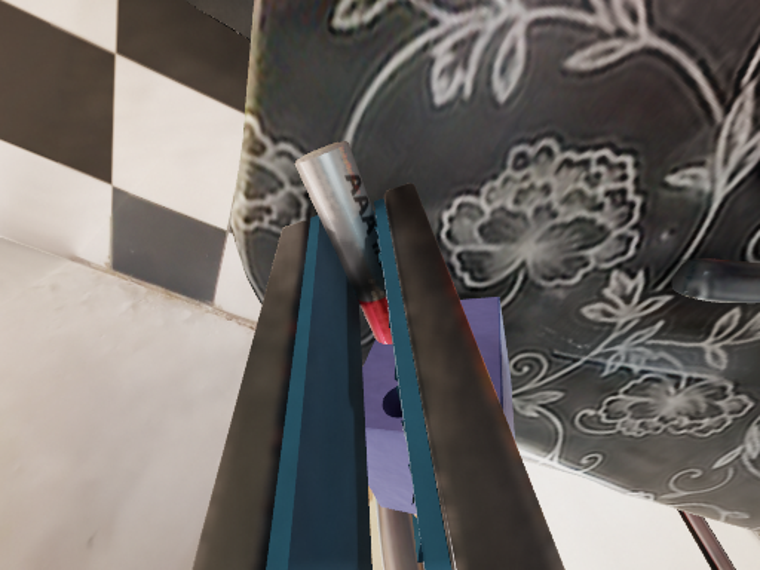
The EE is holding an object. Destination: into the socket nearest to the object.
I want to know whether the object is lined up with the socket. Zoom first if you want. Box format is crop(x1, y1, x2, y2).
crop(290, 170, 610, 490)
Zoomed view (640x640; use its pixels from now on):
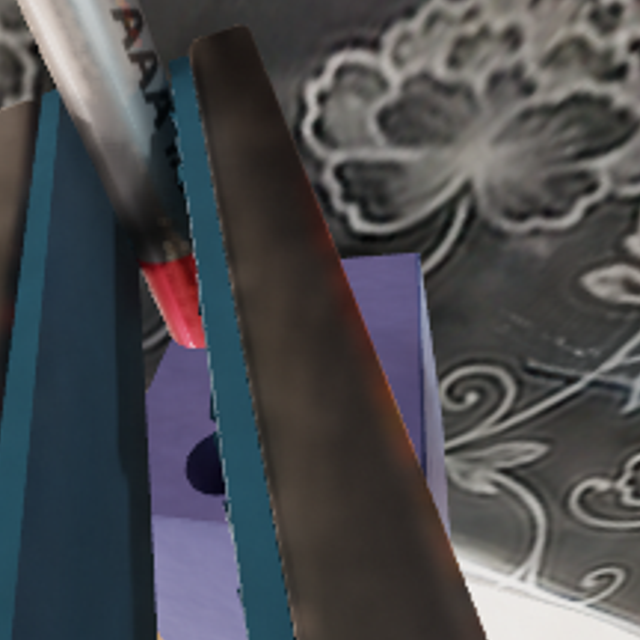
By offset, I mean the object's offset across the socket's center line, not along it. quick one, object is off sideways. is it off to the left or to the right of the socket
to the right
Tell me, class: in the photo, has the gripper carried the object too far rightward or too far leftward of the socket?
It has carried it too far rightward.
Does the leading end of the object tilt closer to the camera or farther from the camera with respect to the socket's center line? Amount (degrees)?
farther, 2 degrees
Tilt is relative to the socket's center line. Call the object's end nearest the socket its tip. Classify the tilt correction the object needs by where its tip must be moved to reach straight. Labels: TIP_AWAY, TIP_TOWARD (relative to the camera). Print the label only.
TIP_TOWARD
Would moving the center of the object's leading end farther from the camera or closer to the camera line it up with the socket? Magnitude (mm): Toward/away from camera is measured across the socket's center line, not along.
closer, 0.1 mm
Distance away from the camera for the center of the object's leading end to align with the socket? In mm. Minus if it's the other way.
-0.1
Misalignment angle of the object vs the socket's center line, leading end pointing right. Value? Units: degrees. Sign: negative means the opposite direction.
3
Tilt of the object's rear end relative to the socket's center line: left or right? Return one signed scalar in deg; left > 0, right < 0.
3
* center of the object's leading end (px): (213, 326)
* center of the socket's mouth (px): (222, 461)
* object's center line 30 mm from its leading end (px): (121, 104)
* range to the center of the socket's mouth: 9.0 cm
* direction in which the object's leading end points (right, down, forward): [0.33, 0.81, 0.48]
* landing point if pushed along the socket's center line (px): (255, 448)
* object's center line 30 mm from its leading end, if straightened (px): (133, 97)
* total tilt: 3 degrees
